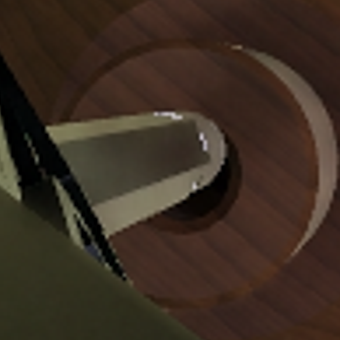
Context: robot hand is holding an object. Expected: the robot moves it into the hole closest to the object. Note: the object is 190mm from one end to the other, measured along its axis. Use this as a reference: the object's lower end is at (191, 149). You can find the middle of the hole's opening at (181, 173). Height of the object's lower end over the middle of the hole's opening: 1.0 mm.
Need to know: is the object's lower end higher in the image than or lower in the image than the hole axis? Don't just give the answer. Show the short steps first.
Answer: Leading end at (191, 149), hole at (181, 173)
Gap along the axis ≈ 1.0 mm
Pushed straight in, it lands at (192, 149)
Its miss has a component of 24.7 px toward the top of the picture
Scale that way ≈ 10.52 px/mm
Offset = 24.7 / 10.52 = 2.3 mm
Answer: Higher
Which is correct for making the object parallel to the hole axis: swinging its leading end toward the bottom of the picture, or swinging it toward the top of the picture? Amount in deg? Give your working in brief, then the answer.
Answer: Leading end at (191, 149)
50 mm back along its center line: (115, 170)
If it were straight, that would be at (112, 166)
The difference has a component of 4.8 px toward the bottom of the picture
At about 13.79 px/mm, that's 4.8 / 13.79 = 0.3 mm
Its rear end leans asin(0.3 / 50) = 0° that way
Answer: 0°
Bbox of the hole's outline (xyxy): [129, 119, 234, 226]
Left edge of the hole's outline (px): (128, 173)
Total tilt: 0°
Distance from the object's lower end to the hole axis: 2.6 mm
